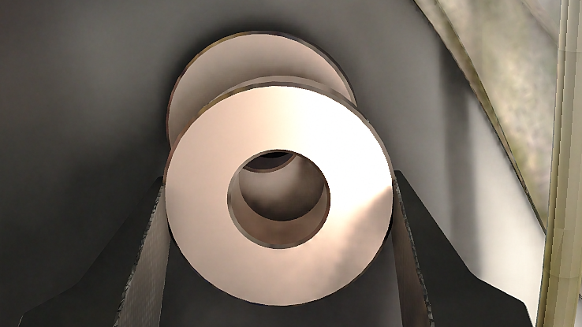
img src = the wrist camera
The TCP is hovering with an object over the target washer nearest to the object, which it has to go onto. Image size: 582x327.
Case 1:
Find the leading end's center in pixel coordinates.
[281, 180]

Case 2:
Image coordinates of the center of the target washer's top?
[261, 130]

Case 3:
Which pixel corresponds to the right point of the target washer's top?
[360, 132]

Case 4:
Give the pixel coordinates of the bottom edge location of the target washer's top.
[262, 225]

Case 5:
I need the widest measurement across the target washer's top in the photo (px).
197 px

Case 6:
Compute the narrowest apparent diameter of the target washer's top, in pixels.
190 px

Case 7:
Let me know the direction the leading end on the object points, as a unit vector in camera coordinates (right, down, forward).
[0.01, -0.21, 0.98]

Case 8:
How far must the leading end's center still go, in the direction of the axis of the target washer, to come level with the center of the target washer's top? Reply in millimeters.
Unclear from nearly end-on: probably 0 to 13 mm. A look from the side would help.

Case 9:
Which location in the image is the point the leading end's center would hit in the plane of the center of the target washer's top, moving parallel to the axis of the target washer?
[286, 170]

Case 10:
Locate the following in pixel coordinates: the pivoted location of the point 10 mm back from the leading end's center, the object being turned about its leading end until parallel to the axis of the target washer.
[274, 193]

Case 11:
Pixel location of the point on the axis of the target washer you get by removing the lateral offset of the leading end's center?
[254, 137]

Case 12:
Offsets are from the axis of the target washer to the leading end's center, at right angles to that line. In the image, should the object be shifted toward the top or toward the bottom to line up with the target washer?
Toward the top

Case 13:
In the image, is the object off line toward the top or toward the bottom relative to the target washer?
Toward the bottom

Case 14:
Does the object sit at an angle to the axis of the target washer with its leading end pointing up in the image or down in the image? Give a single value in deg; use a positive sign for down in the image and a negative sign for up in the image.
-1

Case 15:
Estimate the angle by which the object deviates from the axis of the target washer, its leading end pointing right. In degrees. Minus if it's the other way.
-5
